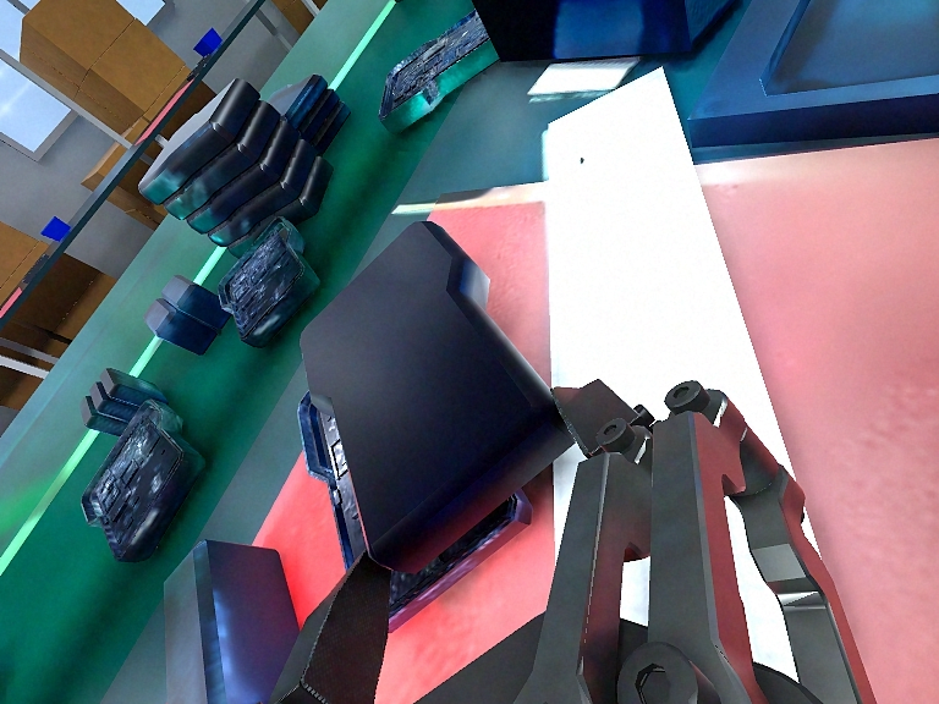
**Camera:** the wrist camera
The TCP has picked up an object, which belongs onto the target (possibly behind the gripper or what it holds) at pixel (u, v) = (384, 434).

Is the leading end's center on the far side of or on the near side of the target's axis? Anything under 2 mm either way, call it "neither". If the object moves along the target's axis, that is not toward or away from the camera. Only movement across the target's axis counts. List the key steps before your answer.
Leading end at (425, 375), target at (384, 434)
Gap along the axis ≈ 12.7 mm
Pushed straight on, it lands at (441, 386)
Its miss has a component of 25.2 px to the near side
Scale that way ≈ 1.43 px/mm
Offset = 25.2 / 1.43 = 17.6 mm
Final answer: Near side

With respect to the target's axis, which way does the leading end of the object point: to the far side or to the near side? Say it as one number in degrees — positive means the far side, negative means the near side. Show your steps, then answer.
If it were straight, the object would be seen about 47° from end-on
It's seen about 48° from end-on
Its tail end leans 48 - 47 = 1° to the far side, so its leading end points to the near side
Final answer: -1

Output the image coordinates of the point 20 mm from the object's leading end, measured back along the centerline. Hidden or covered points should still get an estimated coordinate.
(395, 355)
